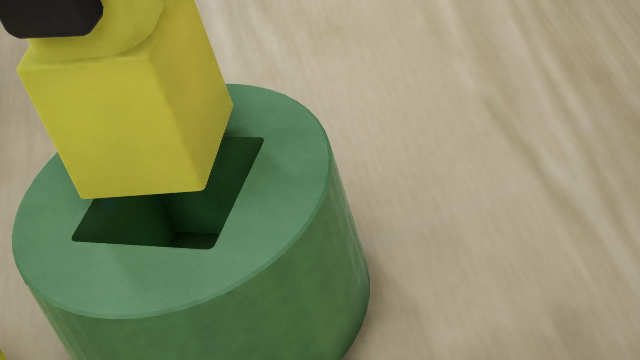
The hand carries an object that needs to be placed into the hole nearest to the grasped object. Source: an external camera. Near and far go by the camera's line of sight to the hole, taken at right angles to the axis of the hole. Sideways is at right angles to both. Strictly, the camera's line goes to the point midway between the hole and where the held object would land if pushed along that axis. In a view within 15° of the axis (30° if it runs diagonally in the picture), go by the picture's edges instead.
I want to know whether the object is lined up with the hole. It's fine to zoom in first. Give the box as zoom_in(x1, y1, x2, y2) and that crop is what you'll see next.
zoom_in(0, 0, 330, 330)
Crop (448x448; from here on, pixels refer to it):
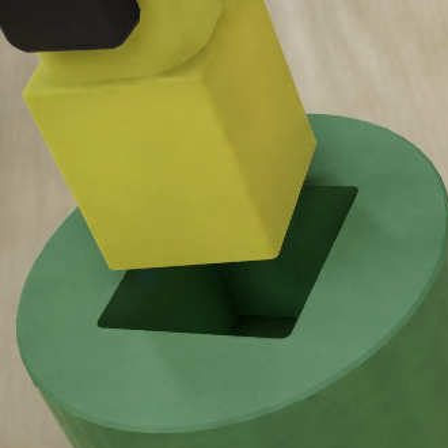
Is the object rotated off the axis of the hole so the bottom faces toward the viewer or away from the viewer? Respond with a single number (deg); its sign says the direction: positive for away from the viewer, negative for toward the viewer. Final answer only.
-1.6
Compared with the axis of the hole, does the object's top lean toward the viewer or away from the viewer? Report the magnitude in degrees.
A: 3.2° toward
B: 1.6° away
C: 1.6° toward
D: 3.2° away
B
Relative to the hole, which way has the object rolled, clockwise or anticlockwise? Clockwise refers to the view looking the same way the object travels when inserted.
anticlockwise
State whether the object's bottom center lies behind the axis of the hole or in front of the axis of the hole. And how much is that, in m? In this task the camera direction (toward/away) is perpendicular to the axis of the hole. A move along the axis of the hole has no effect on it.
behind, 0.0076 m
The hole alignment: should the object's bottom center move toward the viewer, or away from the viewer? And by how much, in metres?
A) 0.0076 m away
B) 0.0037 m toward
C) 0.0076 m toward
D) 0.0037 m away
C
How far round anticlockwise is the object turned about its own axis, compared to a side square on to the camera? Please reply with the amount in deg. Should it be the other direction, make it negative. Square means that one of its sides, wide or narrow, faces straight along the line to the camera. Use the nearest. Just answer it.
-29.8
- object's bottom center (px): x=215, y=205
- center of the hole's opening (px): x=229, y=255
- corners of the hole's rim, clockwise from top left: x=178, y=182, x=360, y=186, x=288, y=339, x=93, y=327
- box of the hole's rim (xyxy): [93, 182, 360, 339]
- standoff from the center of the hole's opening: 0.0055 m
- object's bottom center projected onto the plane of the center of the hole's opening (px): x=225, y=228
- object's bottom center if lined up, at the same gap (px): x=219, y=232
